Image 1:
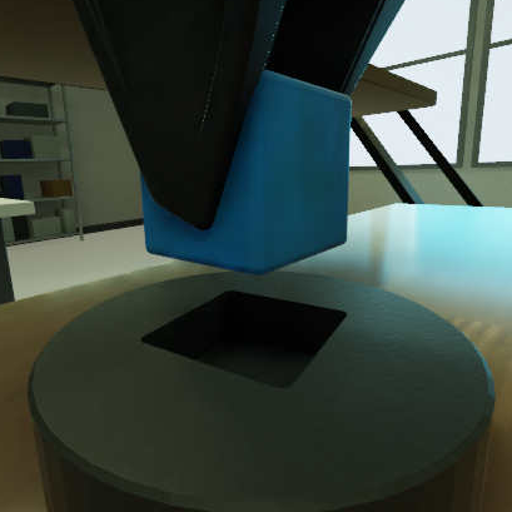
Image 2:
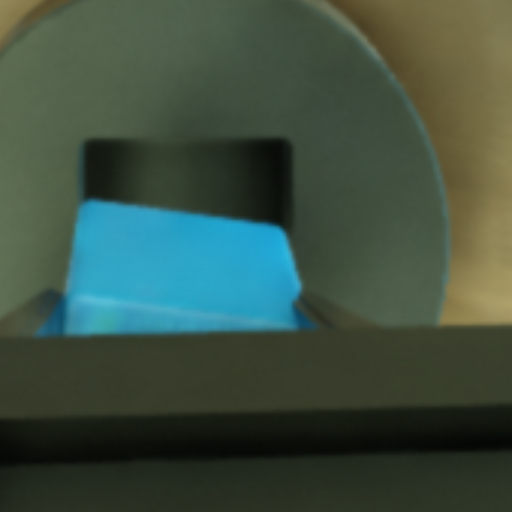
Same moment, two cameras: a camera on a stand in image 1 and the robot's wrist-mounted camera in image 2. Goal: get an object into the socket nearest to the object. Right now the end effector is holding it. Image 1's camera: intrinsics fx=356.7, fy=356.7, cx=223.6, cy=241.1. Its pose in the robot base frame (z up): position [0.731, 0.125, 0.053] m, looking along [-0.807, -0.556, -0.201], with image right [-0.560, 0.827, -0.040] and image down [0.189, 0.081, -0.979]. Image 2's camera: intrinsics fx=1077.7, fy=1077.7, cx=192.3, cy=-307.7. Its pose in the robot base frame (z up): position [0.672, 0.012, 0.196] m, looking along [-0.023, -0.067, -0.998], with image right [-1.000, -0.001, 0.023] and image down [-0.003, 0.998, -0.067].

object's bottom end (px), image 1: [247, 249]
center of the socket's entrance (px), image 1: [249, 325]
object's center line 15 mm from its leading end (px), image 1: [246, 172]
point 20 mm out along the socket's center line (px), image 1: [247, 234]
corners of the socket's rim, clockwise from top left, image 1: [136, 340], [229, 289], [349, 312], [287, 391]
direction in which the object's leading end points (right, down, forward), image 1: [0.03, 0.98, 0.19]
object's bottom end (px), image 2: [169, 311]
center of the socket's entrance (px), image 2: [185, 244]
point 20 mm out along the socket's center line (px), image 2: [187, 307]
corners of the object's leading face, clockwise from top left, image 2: [81, 195], [286, 223], [257, 428], [49, 400]
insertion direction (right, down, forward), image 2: [-0.02, 0.07, 1.00]
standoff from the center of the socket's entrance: 17.6 mm
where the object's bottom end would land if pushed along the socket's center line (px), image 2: [169, 255]
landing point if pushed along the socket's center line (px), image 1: [250, 331]

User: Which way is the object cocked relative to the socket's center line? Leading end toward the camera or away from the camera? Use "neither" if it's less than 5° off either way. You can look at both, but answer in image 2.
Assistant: neither

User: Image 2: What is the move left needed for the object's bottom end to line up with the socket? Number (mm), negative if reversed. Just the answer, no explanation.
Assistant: -2.7

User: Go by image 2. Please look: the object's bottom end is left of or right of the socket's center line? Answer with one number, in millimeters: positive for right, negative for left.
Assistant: -2.7

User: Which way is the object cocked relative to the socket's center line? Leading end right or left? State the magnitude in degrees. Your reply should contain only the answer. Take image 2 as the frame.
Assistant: left, 1°

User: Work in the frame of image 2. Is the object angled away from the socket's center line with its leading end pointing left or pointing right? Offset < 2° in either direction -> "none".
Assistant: none

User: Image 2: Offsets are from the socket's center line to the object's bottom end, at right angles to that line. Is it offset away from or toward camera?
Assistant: Away

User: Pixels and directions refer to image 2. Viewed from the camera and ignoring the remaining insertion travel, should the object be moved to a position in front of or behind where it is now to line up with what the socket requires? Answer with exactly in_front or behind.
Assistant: in_front

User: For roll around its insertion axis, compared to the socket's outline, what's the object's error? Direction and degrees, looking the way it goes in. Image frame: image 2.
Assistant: Clockwise 9°

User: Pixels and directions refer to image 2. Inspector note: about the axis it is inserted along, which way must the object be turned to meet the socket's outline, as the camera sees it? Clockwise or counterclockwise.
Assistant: counterclockwise
